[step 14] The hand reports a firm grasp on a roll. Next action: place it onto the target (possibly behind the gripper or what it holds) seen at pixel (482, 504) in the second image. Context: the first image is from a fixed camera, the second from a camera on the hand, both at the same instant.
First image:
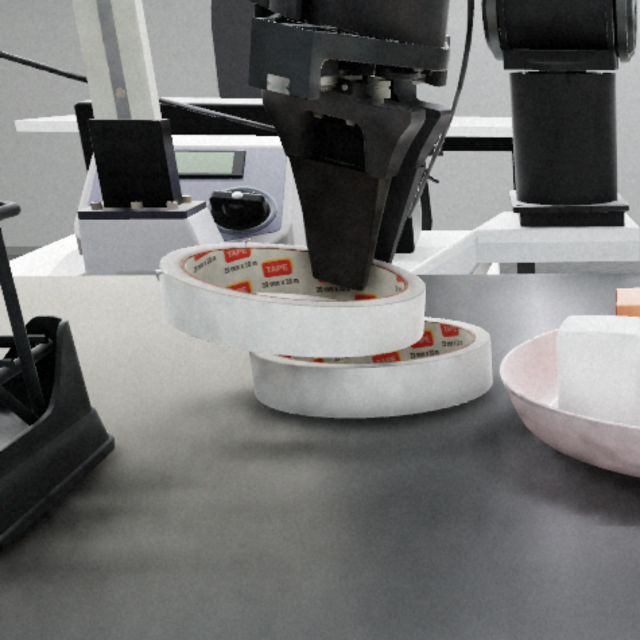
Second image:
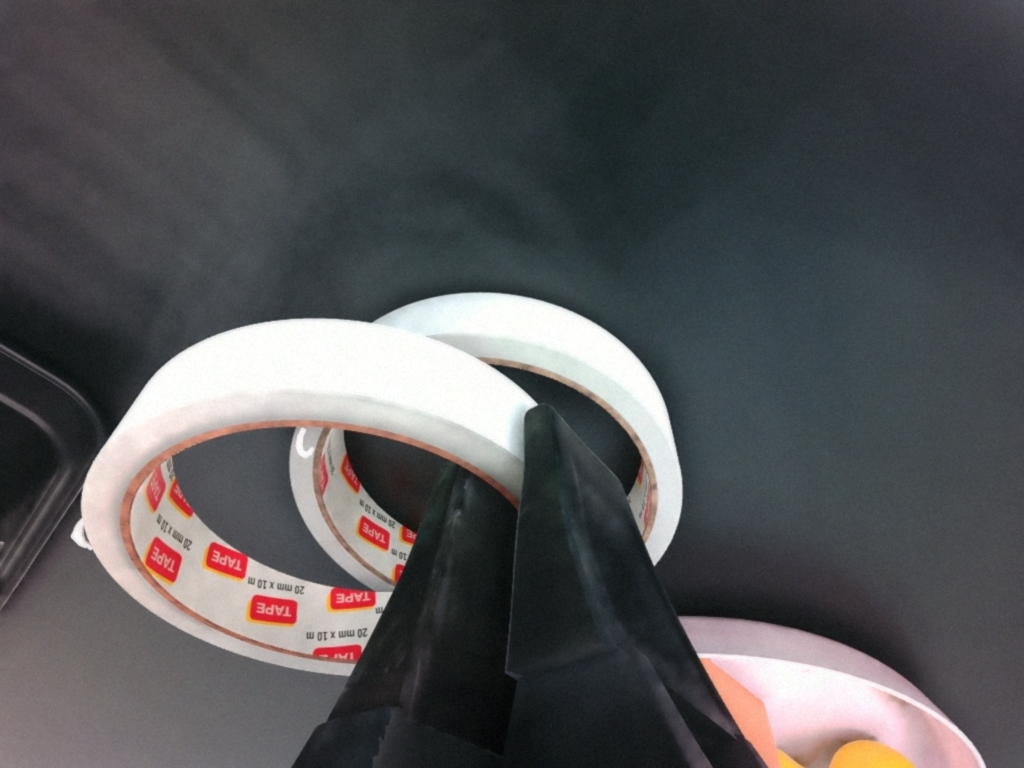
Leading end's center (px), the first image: [297, 320]
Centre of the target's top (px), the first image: [372, 338]
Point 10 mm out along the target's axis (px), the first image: [369, 313]
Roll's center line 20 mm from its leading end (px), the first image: [298, 267]
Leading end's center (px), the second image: [360, 495]
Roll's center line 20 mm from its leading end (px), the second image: [339, 577]
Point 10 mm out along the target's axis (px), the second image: [476, 536]
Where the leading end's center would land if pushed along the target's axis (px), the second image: [371, 466]
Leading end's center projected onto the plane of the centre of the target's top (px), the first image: [300, 345]

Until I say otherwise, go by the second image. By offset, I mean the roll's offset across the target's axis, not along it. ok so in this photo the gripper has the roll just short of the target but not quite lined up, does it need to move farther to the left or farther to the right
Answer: farther to the right

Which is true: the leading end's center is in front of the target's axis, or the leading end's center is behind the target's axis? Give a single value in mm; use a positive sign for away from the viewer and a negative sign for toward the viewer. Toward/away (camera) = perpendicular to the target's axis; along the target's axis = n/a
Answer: -3

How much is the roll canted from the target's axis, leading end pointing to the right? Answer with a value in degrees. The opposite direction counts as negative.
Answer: -6

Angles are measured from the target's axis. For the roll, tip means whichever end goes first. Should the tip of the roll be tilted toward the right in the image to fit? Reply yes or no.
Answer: yes

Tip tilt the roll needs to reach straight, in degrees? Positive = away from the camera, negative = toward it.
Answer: +6°

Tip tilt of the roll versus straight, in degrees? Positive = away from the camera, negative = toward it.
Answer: -6°
